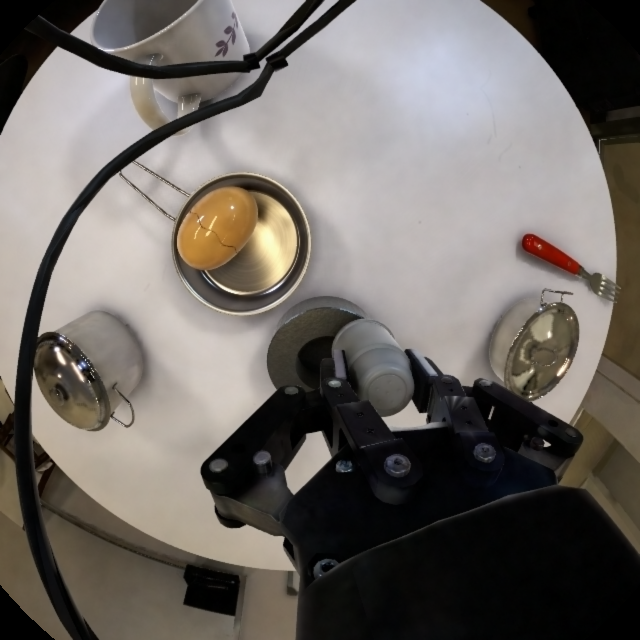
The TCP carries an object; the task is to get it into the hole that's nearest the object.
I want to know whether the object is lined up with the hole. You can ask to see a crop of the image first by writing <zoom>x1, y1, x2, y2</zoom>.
<zoom>260, 250, 500, 490</zoom>
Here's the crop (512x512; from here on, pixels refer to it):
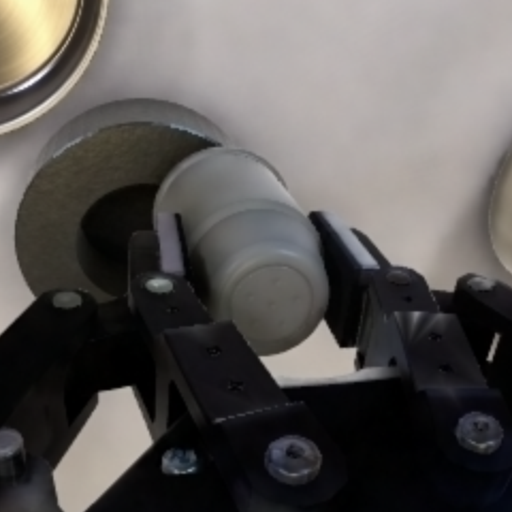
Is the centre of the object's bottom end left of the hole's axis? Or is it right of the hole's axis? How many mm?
28.5 mm right
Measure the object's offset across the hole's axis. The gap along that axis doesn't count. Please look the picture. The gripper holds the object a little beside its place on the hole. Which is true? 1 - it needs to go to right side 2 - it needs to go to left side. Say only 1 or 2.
2
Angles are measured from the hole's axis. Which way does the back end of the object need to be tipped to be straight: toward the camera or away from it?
The back end needs to be tipped away from the camera.
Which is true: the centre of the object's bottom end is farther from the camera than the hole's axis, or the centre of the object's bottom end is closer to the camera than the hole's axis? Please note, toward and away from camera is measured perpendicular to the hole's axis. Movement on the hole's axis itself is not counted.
closer
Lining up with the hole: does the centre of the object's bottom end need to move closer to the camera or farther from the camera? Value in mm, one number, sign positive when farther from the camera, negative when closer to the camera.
8.1
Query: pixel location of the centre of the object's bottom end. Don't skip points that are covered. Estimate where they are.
[221, 213]
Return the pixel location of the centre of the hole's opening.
[142, 245]
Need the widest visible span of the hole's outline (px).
135
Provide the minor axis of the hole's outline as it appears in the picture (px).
117
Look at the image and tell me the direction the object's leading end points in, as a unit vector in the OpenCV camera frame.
[-0.01, -0.18, 0.98]
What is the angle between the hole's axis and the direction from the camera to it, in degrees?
29
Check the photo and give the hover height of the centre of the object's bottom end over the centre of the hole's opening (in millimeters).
5.6
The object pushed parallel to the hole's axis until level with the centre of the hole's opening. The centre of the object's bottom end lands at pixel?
[219, 206]
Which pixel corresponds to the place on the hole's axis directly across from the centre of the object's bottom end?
[143, 253]
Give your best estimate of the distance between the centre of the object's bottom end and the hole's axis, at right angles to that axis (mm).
29.6
